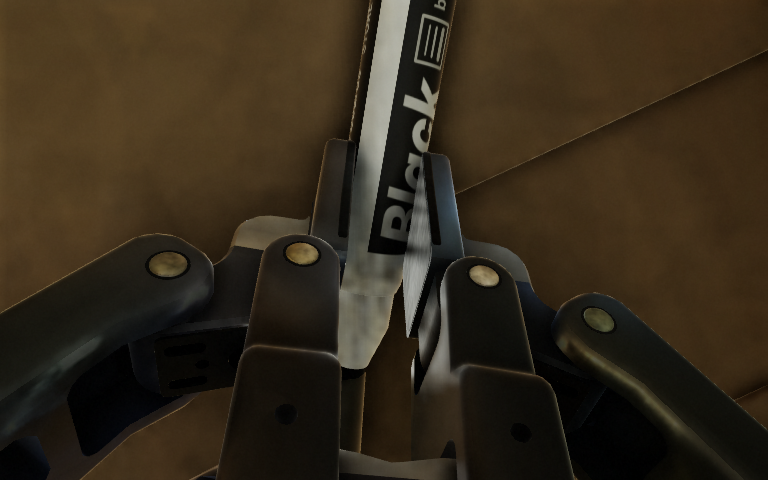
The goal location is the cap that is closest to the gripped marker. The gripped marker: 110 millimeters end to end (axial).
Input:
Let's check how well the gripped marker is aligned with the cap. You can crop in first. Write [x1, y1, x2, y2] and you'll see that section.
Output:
[200, 170, 500, 470]
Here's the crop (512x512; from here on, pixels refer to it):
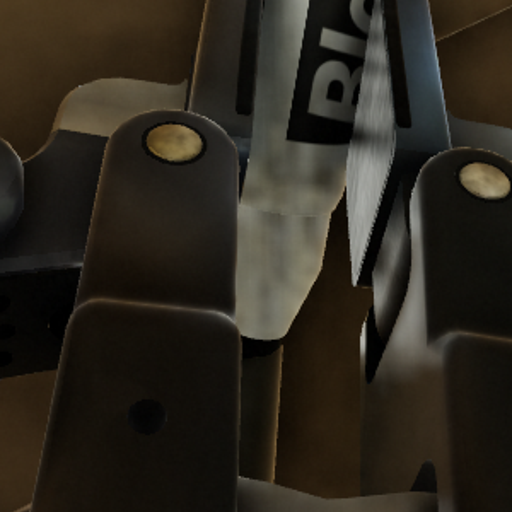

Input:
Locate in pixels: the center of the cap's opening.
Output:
(229, 337)

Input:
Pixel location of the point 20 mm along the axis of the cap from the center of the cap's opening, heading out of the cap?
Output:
(249, 202)

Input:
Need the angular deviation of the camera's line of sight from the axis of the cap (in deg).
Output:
68°

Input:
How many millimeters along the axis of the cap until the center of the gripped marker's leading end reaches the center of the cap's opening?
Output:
3 mm

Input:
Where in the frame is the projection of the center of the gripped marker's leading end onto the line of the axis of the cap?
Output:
(232, 316)

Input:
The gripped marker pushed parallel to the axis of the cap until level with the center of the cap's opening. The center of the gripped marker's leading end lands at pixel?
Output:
(254, 349)

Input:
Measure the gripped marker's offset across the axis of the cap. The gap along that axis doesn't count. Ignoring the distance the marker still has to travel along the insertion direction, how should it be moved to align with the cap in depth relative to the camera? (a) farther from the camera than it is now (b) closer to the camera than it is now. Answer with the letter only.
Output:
a

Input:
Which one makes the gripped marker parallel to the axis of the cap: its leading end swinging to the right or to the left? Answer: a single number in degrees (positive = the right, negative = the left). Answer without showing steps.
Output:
+1

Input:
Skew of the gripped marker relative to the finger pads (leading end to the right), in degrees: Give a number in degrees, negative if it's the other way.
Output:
0
